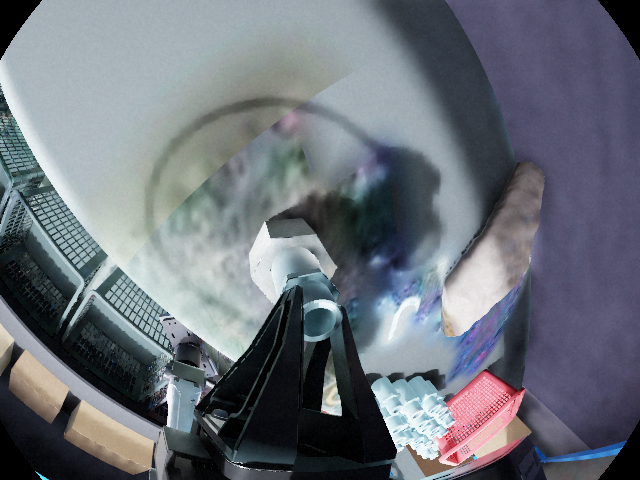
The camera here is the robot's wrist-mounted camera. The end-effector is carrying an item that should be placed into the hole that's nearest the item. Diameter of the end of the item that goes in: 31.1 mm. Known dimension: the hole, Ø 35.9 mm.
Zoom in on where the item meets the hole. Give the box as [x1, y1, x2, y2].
[210, 190, 370, 350]
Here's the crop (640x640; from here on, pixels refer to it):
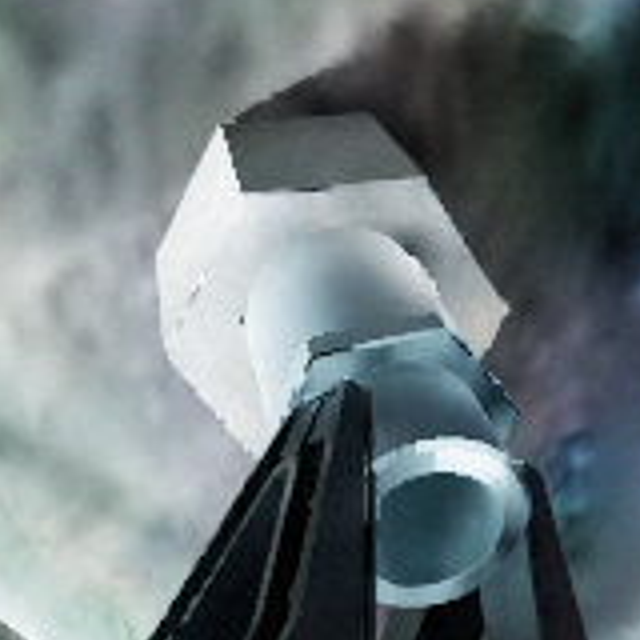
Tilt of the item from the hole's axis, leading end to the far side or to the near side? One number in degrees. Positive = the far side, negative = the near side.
0
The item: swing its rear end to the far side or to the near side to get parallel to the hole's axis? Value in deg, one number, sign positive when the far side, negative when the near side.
0
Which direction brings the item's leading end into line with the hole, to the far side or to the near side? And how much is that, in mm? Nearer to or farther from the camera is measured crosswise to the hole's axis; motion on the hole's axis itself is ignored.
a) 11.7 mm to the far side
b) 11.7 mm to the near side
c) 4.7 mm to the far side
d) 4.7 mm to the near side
c
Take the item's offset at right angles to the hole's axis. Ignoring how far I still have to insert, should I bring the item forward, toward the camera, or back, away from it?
I should bring it back.
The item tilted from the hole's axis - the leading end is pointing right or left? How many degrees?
Right, 1°
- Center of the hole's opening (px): (342, 333)
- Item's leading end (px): (336, 312)
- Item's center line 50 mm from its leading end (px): (409, 480)
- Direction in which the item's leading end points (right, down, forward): [-0.27, -0.33, 0.90]
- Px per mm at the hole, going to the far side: 5.1
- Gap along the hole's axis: 1.1 mm
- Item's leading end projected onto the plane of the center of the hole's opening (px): (335, 309)
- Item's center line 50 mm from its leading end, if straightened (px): (414, 477)
